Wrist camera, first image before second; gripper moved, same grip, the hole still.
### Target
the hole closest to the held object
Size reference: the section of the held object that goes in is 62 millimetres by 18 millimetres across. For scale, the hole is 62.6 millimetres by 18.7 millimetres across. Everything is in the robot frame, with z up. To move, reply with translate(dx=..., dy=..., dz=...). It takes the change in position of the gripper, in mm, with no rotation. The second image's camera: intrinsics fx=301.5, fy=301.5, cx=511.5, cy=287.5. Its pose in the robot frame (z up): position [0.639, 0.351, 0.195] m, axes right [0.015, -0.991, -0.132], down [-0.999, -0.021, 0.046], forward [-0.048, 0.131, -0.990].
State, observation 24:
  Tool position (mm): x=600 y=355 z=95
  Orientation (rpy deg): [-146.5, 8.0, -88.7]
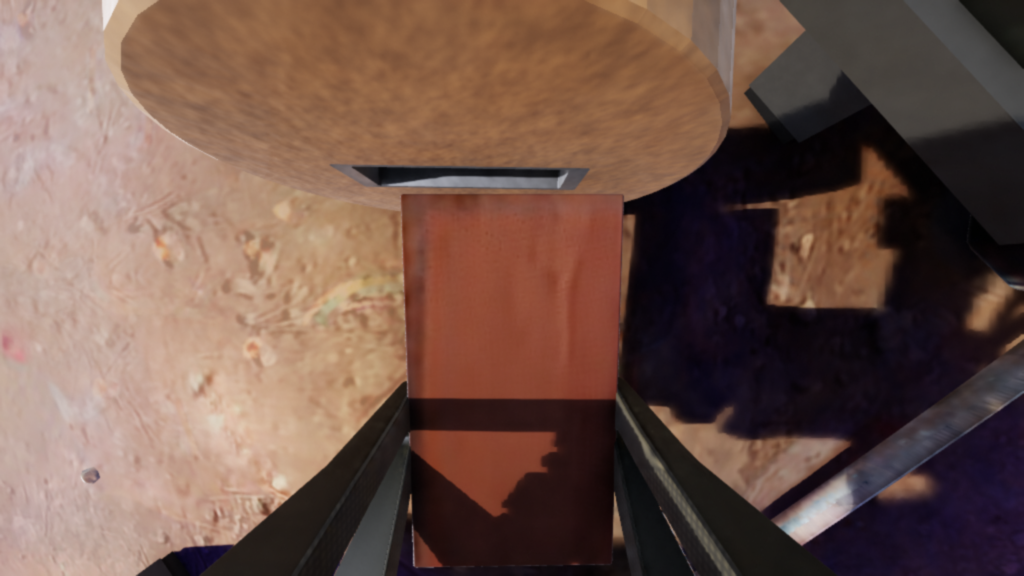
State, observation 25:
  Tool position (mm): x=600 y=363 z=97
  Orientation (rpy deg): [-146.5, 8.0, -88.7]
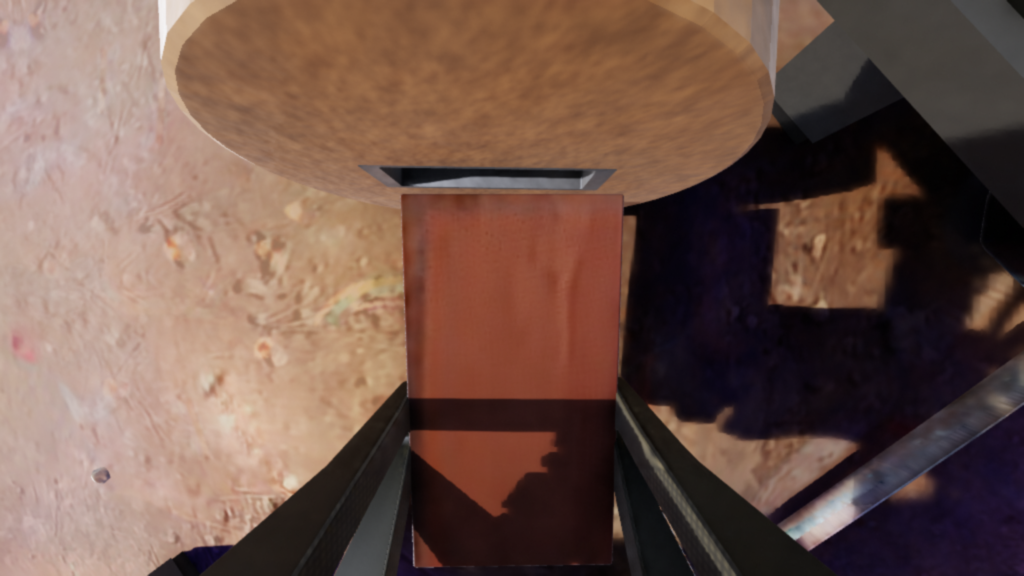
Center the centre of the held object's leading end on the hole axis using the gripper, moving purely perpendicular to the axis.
translate(dx=0, dy=8, dz=-3)

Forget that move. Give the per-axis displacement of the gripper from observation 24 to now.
x=0 y=8 z=2

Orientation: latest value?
[-146.5, 8.0, -88.7]
